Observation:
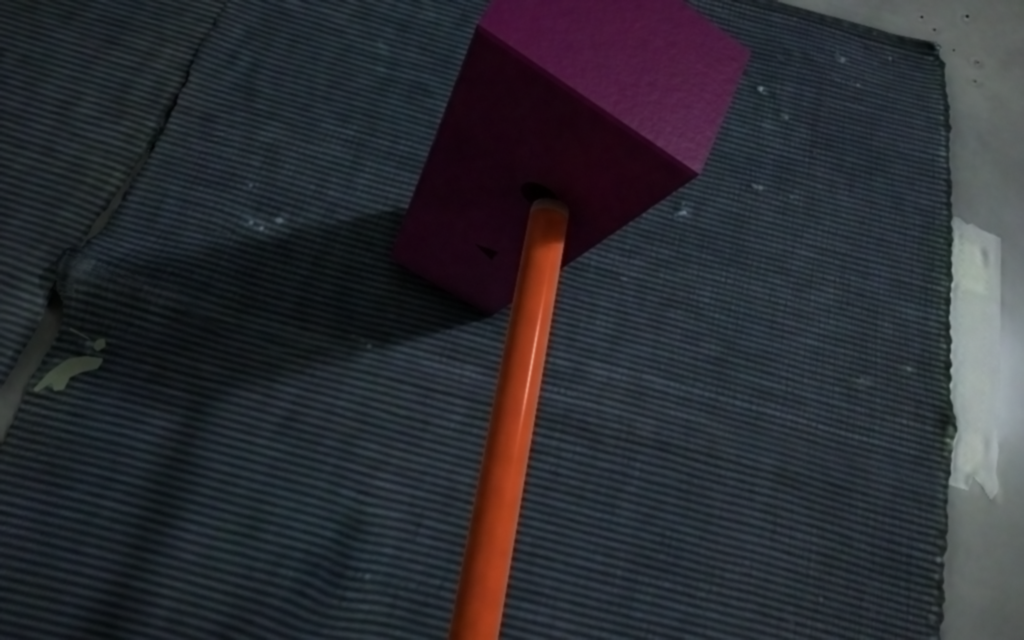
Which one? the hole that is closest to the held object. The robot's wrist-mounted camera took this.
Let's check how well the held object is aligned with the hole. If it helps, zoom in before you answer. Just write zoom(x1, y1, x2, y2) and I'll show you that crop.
zoom(460, 170, 610, 320)
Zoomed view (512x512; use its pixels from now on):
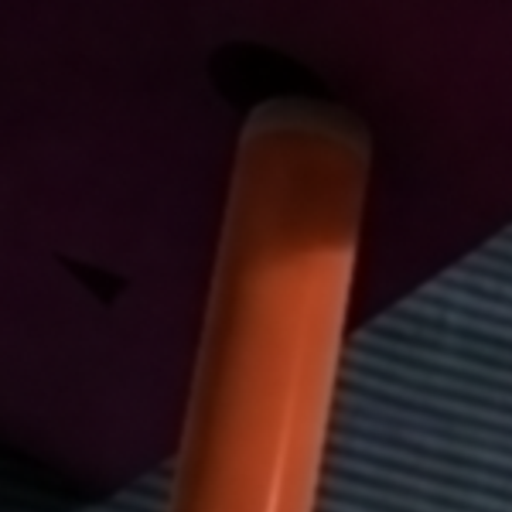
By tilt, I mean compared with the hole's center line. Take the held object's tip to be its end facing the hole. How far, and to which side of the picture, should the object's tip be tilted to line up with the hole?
15° to the right
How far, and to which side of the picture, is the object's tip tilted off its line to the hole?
15° to the left
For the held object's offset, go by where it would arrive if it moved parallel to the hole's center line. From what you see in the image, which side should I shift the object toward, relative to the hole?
The left
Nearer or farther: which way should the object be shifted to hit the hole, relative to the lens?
Farther
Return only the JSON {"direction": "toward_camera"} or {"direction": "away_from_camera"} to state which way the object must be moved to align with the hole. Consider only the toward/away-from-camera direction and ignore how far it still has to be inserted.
{"direction": "away_from_camera"}
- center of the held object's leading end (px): (308, 130)
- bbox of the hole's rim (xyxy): [206, 41, 339, 136]
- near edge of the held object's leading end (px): (325, 98)
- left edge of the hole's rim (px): (207, 56)
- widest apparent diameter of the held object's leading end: 131 px
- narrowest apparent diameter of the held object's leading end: 68 px
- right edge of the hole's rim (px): (336, 124)
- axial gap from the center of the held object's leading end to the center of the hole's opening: 2.7 mm
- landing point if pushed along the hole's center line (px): (325, 96)
